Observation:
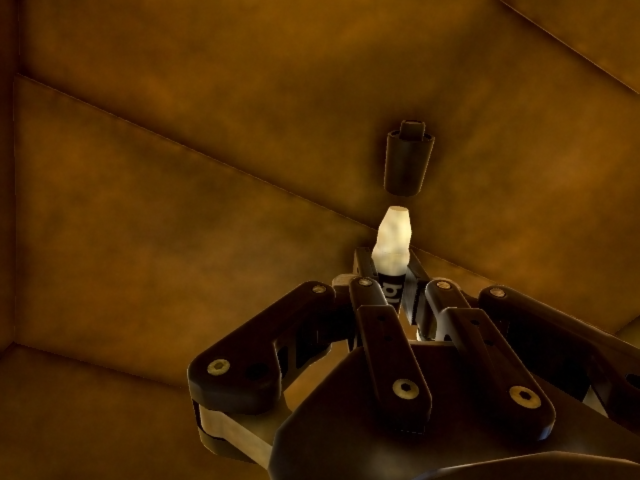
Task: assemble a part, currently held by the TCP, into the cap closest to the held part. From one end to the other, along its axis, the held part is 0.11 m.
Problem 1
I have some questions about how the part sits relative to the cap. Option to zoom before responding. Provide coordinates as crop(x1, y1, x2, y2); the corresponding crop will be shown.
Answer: crop(330, 130, 490, 290)
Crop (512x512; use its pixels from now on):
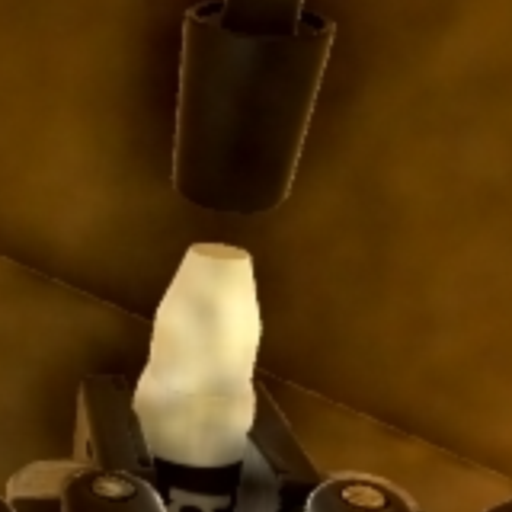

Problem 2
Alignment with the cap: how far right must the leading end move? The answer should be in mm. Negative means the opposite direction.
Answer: -0.3

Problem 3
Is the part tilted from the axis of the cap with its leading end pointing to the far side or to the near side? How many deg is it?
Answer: Far side, 11 degrees

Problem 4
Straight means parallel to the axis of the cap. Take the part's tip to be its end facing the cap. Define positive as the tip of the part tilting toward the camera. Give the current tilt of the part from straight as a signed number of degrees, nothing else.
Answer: -11
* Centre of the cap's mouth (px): (229, 188)
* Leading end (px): (219, 251)
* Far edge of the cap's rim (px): (232, 168)
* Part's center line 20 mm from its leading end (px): (196, 385)
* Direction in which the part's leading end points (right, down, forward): [0.08, -0.93, -0.37]
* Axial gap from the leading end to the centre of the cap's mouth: 7.9 mm
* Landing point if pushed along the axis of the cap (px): (229, 198)
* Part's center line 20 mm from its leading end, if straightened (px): (197, 373)
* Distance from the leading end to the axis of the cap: 3.4 mm
